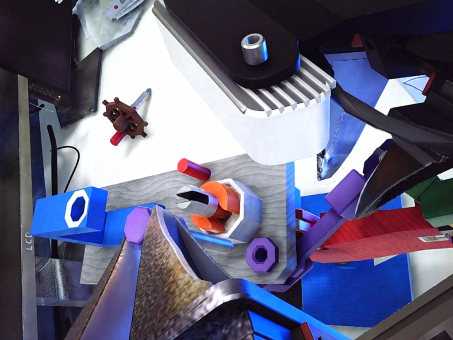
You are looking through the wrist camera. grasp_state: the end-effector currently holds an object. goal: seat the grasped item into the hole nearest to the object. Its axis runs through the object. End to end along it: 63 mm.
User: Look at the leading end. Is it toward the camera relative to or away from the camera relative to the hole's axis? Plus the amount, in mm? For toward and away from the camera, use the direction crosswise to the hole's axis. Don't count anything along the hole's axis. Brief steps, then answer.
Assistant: Leading end at (230, 247), hole at (260, 254)
Gap along the axis ≈ 23.0 mm
Pushed straight in, it lands at (256, 253)
Its miss has a component of 3.6 px away from the camera
Scale that way ≈ 1.57 px/mm
Offset = 3.6 / 1.57 = 2.3 mm
=> 2.3 mm away
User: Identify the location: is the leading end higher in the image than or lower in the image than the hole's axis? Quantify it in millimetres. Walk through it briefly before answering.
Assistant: Leading end at (230, 247), hole at (260, 254)
Gap along the axis ≈ 23.0 mm
Pushed straight in, it lands at (256, 253)
Its miss has a component of 0.1 px up in the image
Scale that way ≈ 1.92 px/mm
Offset = 0.1 / 1.92 = 0.1 mm
=> 0.1 mm higher
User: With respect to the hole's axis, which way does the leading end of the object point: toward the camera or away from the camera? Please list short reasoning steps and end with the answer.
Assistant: Leading end at (230, 247)
50 mm back along its center line: (161, 230)
If it were straight, that would be at (155, 230)
The difference has a component of 5.6 px toward the camera
At about 1.69 px/mm, that's 5.6 / 1.69 = 3.3 mm
Its rear end leans asin(3.3 / 50) = 4° that way, so its leading end points away from the camera
=> away
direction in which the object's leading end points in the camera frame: [0.56, 0.29, 0.78]
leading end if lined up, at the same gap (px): (234, 248)
